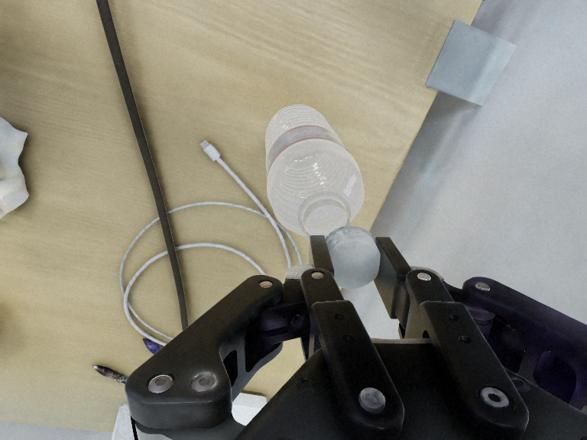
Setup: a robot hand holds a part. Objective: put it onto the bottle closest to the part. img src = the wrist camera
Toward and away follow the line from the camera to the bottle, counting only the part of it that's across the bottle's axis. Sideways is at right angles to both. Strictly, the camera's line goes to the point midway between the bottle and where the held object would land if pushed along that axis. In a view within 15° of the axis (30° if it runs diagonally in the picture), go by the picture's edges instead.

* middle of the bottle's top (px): (325, 219)
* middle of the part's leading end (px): (348, 253)
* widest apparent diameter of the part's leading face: 60 px
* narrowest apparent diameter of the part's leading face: 52 px
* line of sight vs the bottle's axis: 30°
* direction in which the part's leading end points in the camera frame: [-0.03, -0.36, 0.93]
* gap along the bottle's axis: 0.0314 m
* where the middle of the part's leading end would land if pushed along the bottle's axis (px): (336, 222)
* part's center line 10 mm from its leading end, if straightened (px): (353, 265)
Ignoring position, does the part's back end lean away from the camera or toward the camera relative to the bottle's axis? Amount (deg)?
toward, 8°
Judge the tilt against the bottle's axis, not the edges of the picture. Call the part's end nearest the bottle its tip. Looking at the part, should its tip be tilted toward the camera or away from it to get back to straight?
toward
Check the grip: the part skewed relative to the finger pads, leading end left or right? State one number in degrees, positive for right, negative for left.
-1
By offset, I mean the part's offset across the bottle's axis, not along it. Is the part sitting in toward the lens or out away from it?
out
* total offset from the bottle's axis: 0.0068 m
